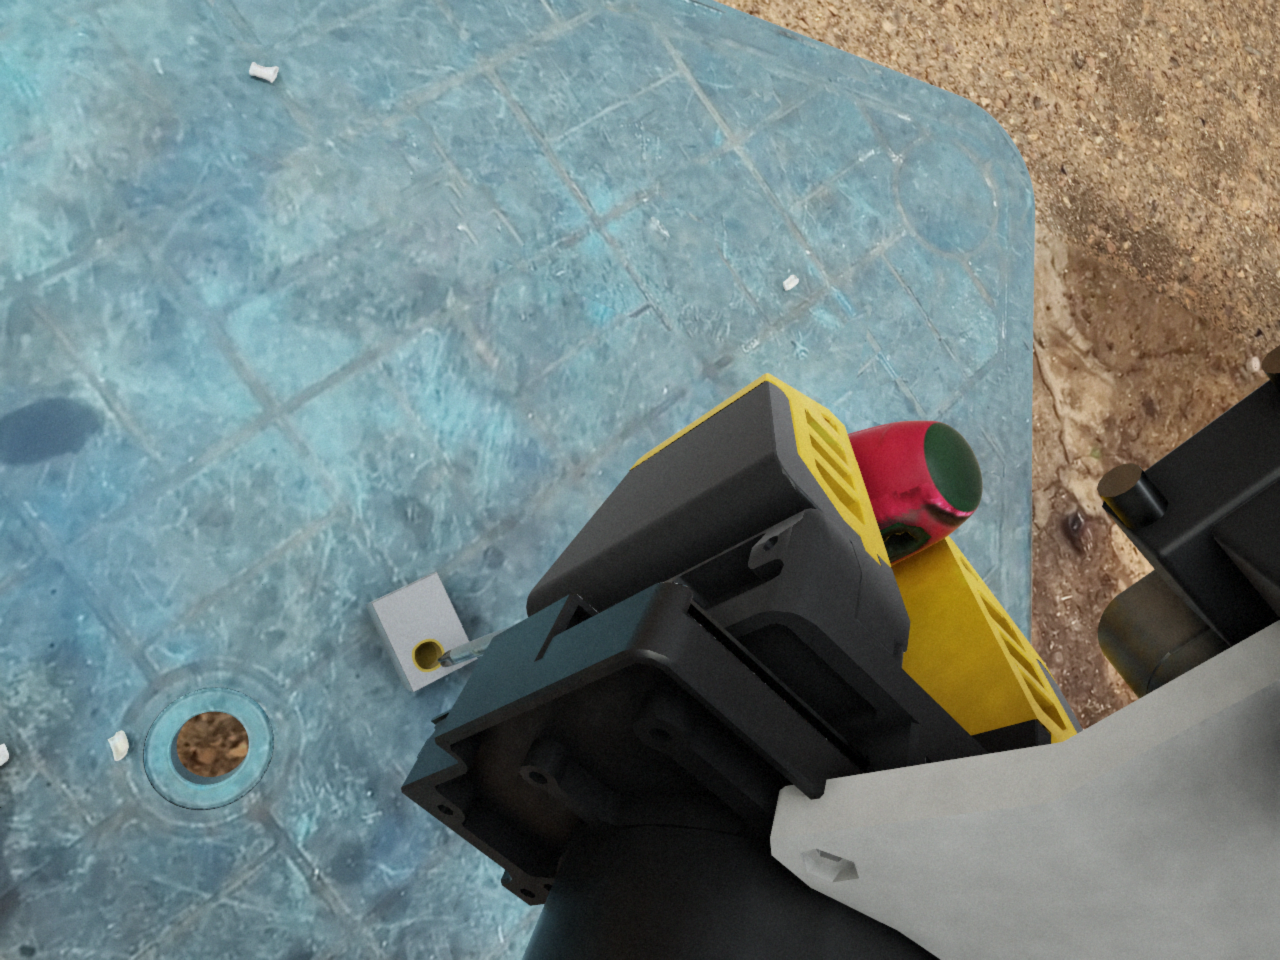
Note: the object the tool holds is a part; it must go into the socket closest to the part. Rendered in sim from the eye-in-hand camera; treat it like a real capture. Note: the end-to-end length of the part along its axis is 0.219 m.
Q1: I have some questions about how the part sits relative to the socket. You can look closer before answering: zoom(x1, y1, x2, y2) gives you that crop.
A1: zoom(390, 600, 490, 700)
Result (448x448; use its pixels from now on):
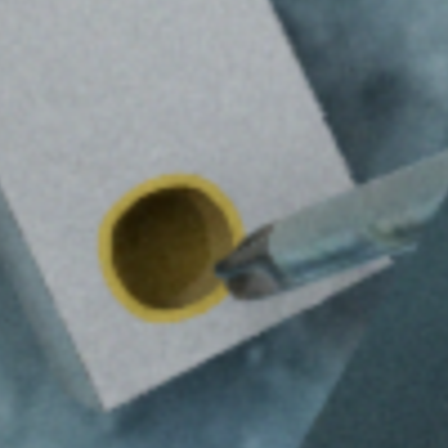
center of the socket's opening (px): (172, 248)
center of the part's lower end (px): (227, 276)
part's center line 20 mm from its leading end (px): (340, 233)
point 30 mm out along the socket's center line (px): (227, 257)
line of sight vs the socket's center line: 8°
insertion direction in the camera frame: [-0.36, 0.16, 0.92]
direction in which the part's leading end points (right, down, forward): [-0.61, 0.32, 0.73]
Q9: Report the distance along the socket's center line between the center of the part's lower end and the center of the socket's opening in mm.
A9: Can't tell exactly when looking along the axis: roughly 0 to 33 mm. A look from the side would settle it.
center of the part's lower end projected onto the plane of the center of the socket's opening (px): (200, 271)
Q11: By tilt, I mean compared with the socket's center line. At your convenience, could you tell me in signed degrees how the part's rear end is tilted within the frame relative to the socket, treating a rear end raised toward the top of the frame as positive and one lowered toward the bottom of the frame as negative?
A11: +11°
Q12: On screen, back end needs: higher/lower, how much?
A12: Lower, 11°
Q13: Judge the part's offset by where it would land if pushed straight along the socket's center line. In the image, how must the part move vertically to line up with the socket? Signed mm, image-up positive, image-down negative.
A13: +2.0 mm
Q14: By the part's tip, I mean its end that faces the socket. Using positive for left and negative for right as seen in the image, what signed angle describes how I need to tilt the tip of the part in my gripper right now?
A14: -17°
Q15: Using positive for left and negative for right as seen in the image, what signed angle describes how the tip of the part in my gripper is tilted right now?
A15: 17°
